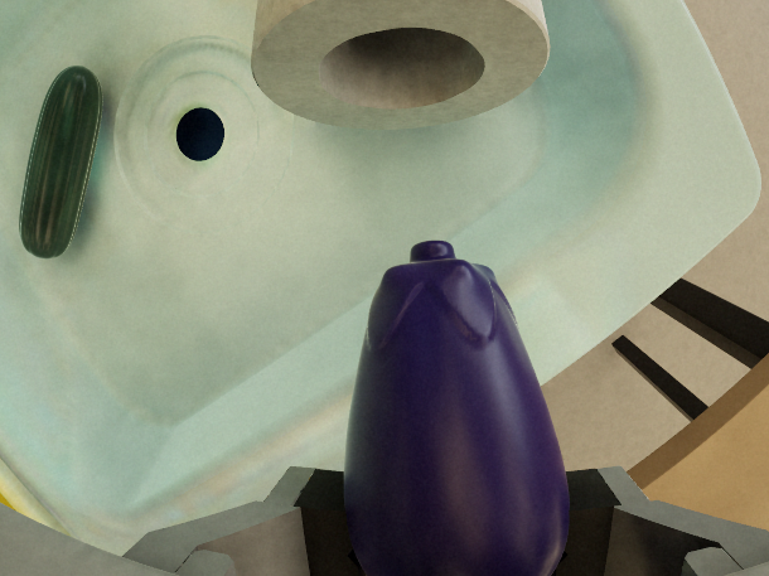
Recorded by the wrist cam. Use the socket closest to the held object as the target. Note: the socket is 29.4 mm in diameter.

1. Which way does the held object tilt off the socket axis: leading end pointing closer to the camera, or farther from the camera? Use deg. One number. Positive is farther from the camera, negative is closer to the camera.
3.2
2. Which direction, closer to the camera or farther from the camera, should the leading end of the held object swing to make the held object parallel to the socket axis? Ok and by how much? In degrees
closer, 3.2°
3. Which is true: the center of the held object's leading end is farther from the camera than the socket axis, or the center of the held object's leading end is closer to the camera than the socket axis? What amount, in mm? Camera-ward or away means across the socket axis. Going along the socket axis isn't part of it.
farther, 2.9 mm
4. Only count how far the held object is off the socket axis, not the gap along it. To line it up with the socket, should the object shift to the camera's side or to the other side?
the camera's side
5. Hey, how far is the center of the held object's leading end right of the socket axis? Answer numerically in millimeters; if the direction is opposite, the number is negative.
2.9
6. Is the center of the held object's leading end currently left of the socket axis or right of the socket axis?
right
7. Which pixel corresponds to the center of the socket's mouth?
(401, 74)
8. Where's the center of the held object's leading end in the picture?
(431, 241)
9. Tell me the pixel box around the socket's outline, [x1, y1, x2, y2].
[318, 27, 484, 108]
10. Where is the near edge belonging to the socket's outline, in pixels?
(397, 27)
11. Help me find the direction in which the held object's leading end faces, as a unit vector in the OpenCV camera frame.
[-0.10, -0.96, 0.26]
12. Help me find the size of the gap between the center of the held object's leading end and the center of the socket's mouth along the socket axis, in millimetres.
29.5 mm
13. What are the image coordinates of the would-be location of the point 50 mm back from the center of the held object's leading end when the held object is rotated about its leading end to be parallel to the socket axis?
(462, 531)
